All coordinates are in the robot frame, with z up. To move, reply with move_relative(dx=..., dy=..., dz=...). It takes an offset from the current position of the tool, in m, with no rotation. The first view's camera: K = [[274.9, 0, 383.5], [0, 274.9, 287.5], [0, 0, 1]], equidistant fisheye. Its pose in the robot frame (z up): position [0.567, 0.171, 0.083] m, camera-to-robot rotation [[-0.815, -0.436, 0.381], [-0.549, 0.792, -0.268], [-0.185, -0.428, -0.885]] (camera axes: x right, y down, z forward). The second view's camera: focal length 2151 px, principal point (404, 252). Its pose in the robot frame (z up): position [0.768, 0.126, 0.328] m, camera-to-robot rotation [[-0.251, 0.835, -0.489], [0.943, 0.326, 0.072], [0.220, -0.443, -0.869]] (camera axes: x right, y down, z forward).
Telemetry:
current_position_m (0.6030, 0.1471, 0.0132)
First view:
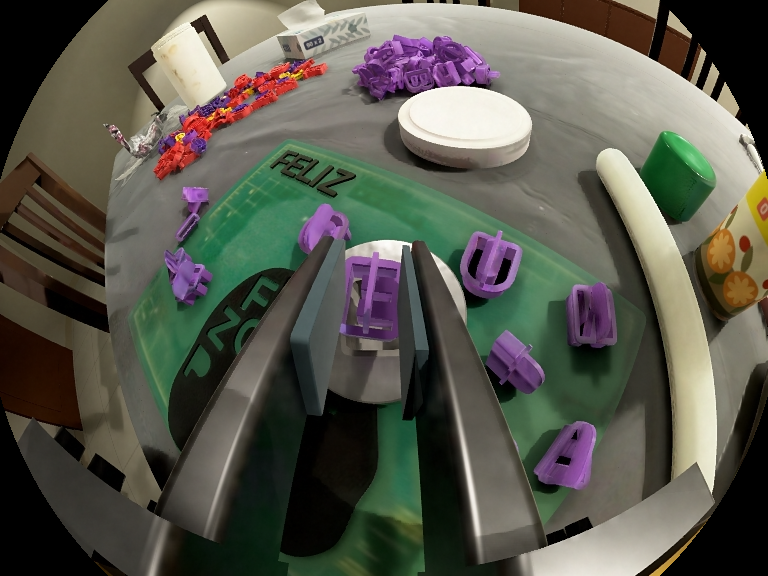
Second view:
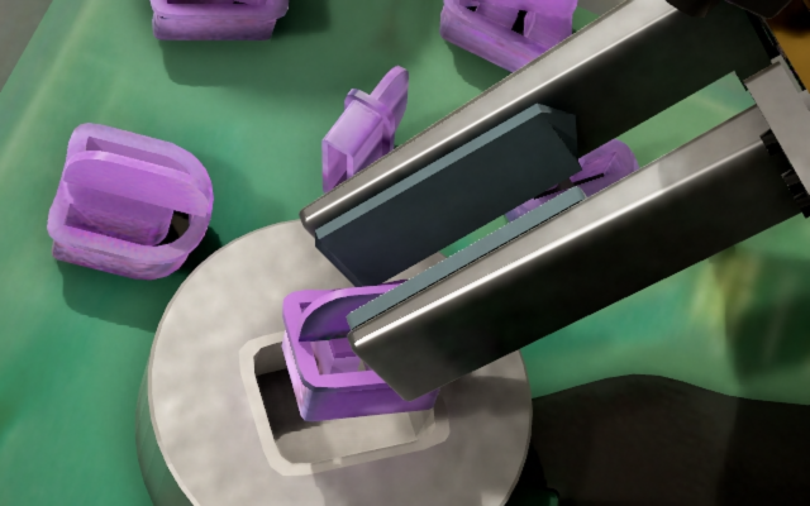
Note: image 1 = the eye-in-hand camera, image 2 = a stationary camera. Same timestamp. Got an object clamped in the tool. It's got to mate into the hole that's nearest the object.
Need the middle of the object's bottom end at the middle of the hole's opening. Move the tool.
move_relative(dx=0.0002, dy=-0.0007, dz=-0.0080)
